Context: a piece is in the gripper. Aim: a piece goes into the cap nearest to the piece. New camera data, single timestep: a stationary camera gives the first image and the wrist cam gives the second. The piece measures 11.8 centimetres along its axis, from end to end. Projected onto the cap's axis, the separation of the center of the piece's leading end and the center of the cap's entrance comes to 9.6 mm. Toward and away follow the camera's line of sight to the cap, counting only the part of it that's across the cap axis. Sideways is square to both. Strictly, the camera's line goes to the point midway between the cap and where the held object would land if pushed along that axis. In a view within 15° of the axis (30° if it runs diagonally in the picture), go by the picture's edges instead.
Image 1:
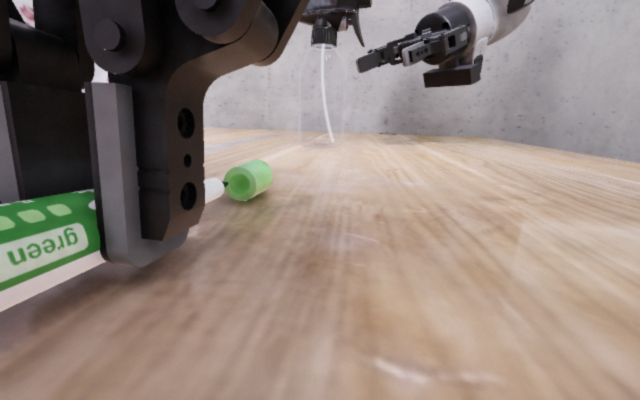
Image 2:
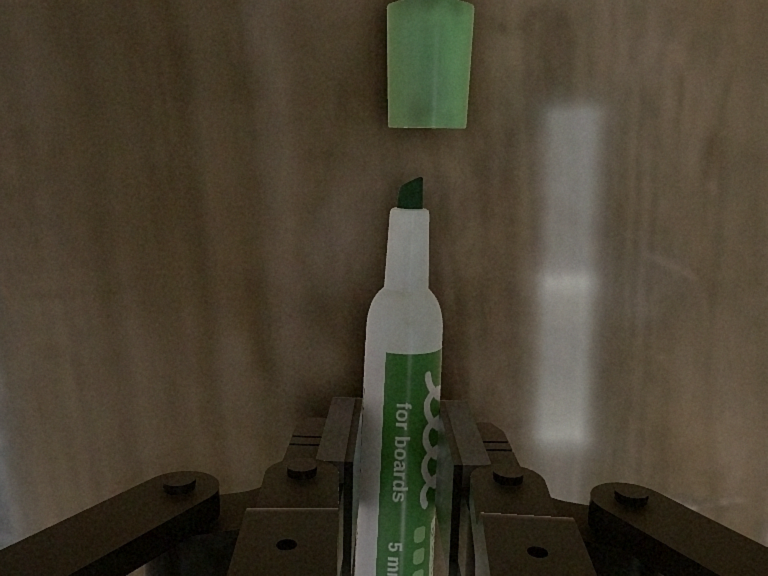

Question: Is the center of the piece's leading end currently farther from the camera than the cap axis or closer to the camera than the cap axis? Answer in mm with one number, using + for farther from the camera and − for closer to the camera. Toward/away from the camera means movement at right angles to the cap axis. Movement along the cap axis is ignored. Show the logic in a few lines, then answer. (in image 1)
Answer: Image 1: leading end at (225, 184), cap at (239, 184)
Image 2: leading end at (415, 176), cap at (427, 127)
Let g be the gap along the axis, d the offset away from image 1's camera, and s the offset downward in image 1
s ≈ -2.5 mm
In image 1 it looks 5.3 mm out along the axis: 0.44 g + 0.9 d + 0.02 s = 5.3
In image 2 it looks 9.6 mm out along the axis: 1.0 g = 9.6
Solving: g = 9.6 mm, d = 1.3 mm
=> +1.3
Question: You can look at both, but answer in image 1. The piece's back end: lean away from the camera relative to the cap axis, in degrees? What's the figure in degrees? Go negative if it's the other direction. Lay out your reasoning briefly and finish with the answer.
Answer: If it were straight, the piece would be seen about 28° from end-on
It's seen about 28° from end-on
Its back end leans 28 - 28 = 0°
=> 0
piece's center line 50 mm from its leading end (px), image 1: (138, 211)
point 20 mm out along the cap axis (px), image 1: (218, 194)
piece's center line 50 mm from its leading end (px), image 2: (404, 411)
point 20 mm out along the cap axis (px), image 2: (424, 226)
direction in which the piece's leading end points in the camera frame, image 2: [0.04, -0.98, -0.18]
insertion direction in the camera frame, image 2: [0.02, -0.98, -0.22]
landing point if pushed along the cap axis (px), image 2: (416, 127)
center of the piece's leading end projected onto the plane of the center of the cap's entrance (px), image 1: (234, 180)
